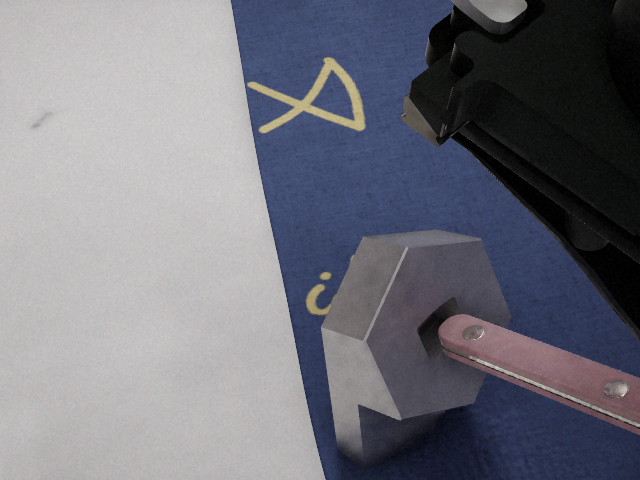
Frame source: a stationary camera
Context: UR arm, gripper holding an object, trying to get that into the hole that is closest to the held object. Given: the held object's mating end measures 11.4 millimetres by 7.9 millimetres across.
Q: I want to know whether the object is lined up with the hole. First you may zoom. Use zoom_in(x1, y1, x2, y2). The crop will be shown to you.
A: zoom_in(390, 240, 570, 420)
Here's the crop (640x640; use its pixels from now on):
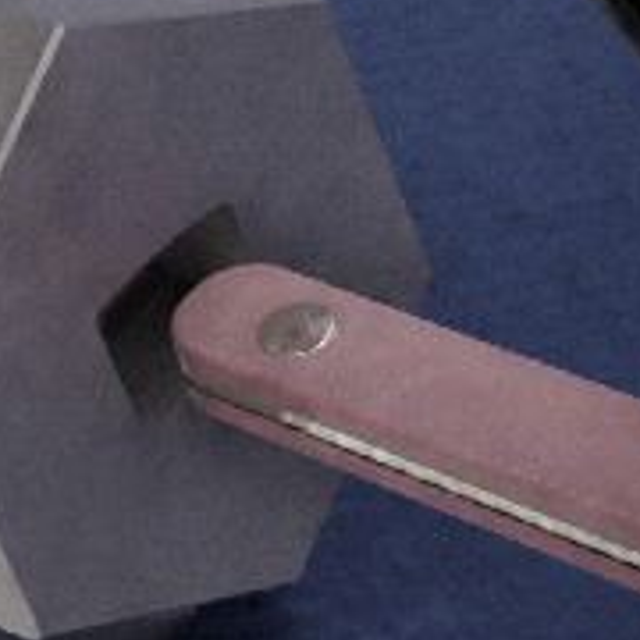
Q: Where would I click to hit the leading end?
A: (199, 323)
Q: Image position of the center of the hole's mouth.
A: (186, 314)
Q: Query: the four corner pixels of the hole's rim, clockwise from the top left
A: (91, 312), (226, 192), (277, 317), (145, 437)
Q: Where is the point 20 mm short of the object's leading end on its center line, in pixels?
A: (393, 398)
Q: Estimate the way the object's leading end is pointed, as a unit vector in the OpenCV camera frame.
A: [-0.66, -0.23, 0.72]
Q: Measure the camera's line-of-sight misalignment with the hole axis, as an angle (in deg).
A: 45
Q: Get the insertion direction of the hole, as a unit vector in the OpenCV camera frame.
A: [-0.60, -0.14, 0.78]
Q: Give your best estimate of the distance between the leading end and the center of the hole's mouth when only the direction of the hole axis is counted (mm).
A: 1.0
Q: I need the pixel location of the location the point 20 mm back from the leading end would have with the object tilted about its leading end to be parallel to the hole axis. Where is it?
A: (381, 376)
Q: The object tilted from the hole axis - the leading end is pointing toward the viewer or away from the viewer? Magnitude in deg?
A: 6 degrees toward
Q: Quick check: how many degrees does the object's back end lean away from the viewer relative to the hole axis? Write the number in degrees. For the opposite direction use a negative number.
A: +6
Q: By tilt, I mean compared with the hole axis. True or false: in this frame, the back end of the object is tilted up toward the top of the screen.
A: False
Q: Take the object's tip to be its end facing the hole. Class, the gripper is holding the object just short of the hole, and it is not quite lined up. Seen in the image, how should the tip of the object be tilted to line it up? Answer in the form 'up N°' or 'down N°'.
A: down 4°
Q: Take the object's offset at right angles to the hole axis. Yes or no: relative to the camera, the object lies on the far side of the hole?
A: Yes
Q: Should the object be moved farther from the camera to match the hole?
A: No
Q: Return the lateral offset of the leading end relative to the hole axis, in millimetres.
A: 0.7
